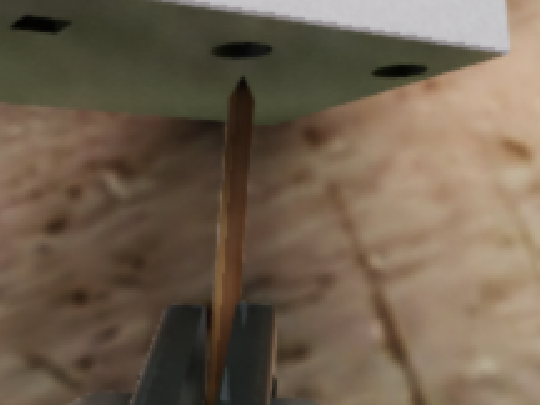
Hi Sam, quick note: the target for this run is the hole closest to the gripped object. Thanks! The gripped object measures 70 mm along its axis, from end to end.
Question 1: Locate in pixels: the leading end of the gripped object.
(243, 75)

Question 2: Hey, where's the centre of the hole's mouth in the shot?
(241, 51)

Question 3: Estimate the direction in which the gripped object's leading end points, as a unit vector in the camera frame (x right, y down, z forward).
[0.07, -0.99, 0.09]

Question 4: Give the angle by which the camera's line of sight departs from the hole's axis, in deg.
75 deg

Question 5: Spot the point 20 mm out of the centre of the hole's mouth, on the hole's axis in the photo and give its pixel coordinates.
(245, 171)

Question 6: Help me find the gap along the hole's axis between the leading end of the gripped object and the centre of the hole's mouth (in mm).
2.7 mm

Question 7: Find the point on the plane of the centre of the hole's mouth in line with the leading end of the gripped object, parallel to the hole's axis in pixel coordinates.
(243, 59)

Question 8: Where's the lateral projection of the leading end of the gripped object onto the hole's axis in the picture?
(242, 66)

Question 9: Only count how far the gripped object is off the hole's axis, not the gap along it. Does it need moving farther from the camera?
No.

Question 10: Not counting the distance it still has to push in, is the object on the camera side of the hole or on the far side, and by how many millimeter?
On the far side, 5.8 mm.

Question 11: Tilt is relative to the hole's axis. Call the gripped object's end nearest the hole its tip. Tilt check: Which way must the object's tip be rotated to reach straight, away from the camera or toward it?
The tip must be rotated 7° away from the camera.

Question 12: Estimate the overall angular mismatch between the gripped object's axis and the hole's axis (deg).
9 deg
